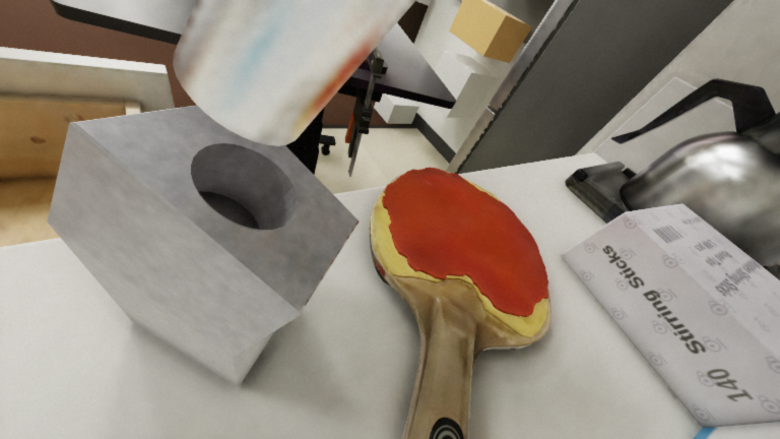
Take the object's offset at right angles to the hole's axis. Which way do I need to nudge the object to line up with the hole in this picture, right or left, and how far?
Right, 11.9 mm
